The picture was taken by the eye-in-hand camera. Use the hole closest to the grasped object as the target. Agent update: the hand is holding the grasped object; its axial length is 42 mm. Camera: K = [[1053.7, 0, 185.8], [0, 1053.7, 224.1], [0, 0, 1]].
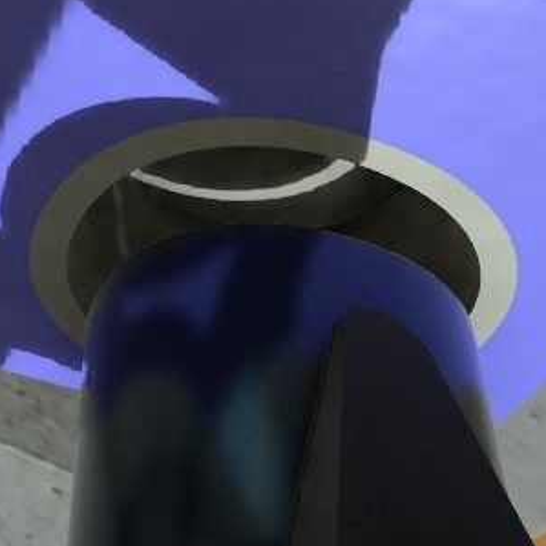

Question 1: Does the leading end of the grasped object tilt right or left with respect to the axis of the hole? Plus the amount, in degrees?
0.0°

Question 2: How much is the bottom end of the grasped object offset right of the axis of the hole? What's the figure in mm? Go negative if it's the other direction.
0.3

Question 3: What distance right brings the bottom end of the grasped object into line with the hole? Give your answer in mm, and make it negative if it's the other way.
-0.3

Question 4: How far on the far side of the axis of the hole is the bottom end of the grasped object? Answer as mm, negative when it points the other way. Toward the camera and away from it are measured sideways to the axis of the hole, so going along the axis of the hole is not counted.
1.7

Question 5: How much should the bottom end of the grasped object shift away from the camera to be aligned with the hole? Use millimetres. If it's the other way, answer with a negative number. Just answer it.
-1.7

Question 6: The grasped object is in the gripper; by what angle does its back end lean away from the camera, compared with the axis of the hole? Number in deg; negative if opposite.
-0.7

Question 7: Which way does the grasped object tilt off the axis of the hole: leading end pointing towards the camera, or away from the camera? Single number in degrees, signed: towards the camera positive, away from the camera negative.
-0.7
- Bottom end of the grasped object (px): (280, 343)
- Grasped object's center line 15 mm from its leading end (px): (289, 482)
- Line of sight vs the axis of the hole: 49.3°
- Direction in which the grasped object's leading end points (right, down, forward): [0.01, -0.71, 0.71]
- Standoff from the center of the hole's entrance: 5.8 mm
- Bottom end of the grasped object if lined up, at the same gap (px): (276, 332)
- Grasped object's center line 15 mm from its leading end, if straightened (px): (289, 483)
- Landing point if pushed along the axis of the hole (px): (277, 297)
